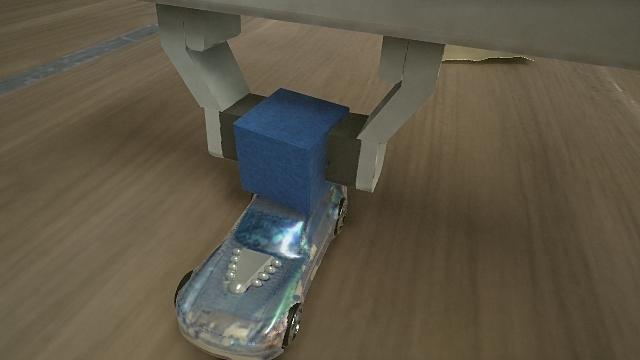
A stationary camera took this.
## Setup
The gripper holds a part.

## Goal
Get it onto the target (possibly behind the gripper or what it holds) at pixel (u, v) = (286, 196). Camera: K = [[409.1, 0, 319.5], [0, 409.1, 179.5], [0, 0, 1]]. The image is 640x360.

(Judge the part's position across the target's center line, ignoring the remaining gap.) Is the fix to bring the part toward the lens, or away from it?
Toward the lens, 6 mm.
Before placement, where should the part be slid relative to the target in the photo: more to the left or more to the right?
It should be slid more to the left.
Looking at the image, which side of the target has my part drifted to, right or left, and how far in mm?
Right, 3 mm
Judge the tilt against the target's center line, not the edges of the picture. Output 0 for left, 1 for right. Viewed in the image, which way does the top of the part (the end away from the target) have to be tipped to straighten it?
1
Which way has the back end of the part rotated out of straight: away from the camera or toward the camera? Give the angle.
Toward the camera, 5°
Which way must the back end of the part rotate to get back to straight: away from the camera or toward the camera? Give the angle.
Away from the camera, 5°
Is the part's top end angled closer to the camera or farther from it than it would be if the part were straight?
It's angled closer to the camera.
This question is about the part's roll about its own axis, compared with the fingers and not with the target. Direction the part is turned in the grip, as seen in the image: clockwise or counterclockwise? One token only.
clockwise
